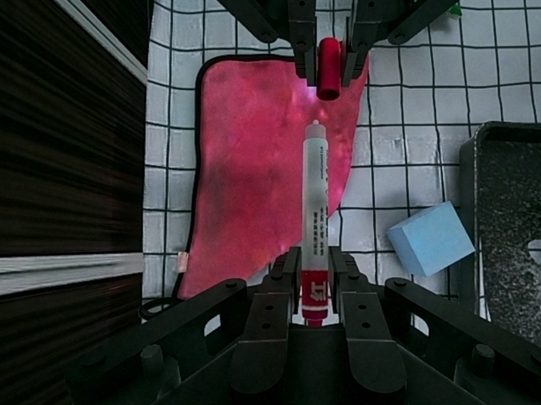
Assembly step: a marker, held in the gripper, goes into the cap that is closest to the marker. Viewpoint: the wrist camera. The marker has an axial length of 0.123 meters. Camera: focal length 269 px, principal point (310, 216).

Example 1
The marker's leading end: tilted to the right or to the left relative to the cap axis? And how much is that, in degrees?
Left, 1°

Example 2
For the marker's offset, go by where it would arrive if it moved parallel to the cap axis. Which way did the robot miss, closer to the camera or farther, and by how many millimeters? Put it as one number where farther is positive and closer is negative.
-9 mm

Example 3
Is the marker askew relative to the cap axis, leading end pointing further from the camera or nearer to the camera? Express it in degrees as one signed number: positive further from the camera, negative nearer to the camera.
5

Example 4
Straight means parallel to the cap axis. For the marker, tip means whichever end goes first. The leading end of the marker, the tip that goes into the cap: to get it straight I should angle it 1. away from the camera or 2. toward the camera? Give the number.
2
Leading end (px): (315, 120)
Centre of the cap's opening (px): (328, 95)
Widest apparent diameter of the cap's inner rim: 21 px
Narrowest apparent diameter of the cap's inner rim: 11 px
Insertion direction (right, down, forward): [0.02, -1.00, 0.09]
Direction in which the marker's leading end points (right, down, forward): [0.01, -0.98, 0.17]
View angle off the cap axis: 61°
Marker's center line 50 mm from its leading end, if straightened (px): (314, 198)
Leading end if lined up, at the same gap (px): (327, 126)
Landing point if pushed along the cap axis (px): (316, 87)
